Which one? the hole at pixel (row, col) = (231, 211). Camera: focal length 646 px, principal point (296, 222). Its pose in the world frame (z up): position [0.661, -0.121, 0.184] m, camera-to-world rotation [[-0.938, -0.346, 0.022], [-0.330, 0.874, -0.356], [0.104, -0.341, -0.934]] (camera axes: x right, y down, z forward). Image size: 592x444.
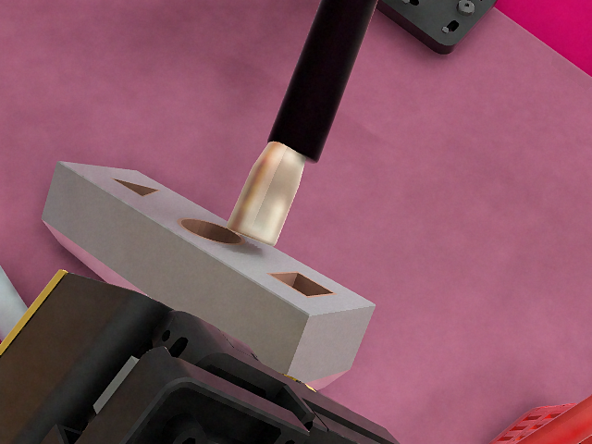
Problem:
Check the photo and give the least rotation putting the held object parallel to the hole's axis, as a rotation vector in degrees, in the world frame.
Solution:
[-14, 0, 1]
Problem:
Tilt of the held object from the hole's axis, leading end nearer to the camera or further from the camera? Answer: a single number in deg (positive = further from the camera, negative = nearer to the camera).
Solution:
-14
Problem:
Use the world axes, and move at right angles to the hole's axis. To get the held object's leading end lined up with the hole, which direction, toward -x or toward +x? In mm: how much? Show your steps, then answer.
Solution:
Move to the right ≈ -17.0 mm, along [-0.99, -0.06, -0.10]
Move further from the camera ≈ 9.7 mm, along [0.11, -0.53, -0.84]
x: -17.0 × -0.99 + 9.7 × 0.11 = 17.9 mm
So: 17.9 mm +x
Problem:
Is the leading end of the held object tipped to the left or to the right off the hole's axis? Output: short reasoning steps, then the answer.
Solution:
Leading end at (249, 238)
50 mm back along its center line: (290, 132)
If it were straight, that would be at (287, 130)
The difference has a component of 4.4 px to the right
At about 2.31 px/mm, that's 4.4 / 2.31 = 1.9 mm
Its tail end leans asin(1.9 / 50) = 2° that way, so its leading end points to the left
So: left
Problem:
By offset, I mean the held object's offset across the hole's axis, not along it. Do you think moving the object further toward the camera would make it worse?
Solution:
Yes
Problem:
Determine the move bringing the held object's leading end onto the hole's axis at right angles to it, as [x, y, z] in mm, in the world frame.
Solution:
[17.9, -4.1, -6.5]
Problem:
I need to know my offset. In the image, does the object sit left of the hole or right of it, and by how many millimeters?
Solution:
Right of it, 17.0 mm
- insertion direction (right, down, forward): [-0.33, 0.92, 0.20]
